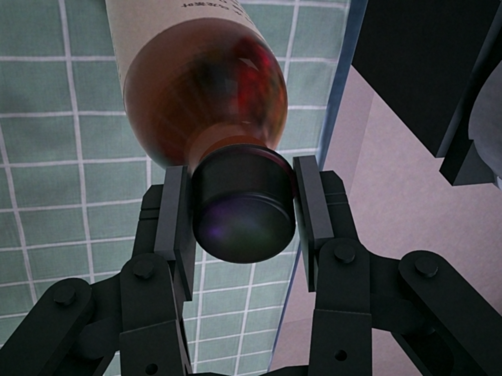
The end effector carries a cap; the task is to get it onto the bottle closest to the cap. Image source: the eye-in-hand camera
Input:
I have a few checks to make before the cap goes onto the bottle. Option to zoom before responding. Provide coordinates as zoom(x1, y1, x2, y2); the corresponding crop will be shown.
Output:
zoom(130, 80, 330, 280)
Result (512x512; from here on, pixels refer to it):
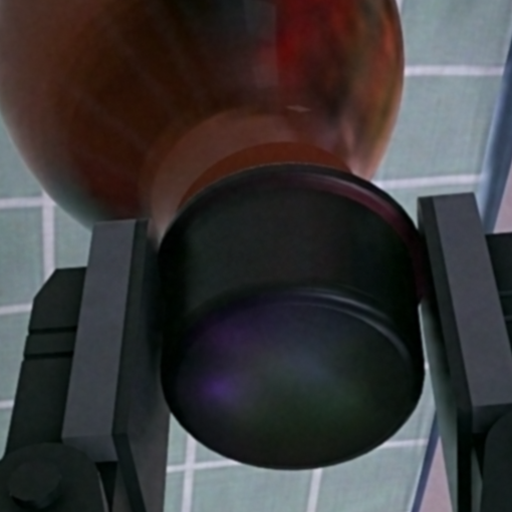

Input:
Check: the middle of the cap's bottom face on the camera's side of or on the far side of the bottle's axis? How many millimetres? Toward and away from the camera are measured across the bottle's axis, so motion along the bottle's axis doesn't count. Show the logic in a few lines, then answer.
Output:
Leading end at [291, 269], bottle at [268, 224]
Gap along the axis ≈ 12.5 mm
Pushed straight on, it lands at [267, 210]
Its miss has a component of 12.9 px towards the camera
Scale that way ≈ 5.79 px/mm
Offset = 12.9 / 5.79 = 2.2 mm
Answer: 2.2 mm to the camera's side

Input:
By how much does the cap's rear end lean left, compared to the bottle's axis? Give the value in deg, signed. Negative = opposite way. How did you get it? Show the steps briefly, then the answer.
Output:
Leading end at [291, 269]
20 mm back along its center line: [292, 383]
If it were straight, that would be at [336, 377]
The difference has a component of 42.6 px left
At about 8.75 px/mm, that's 42.6 / 8.75 = 4.9 mm
Its rear end leans asin(4.9 / 20) = 14° that way, so its leading end points right
Answer: 14
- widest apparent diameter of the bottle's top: 197 px
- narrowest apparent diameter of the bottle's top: 151 px
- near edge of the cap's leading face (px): [251, 165]
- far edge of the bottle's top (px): [296, 291]
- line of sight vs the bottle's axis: 40°
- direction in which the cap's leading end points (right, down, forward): [-0.02, -0.66, 0.76]
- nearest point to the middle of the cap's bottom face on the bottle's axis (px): [292, 283]
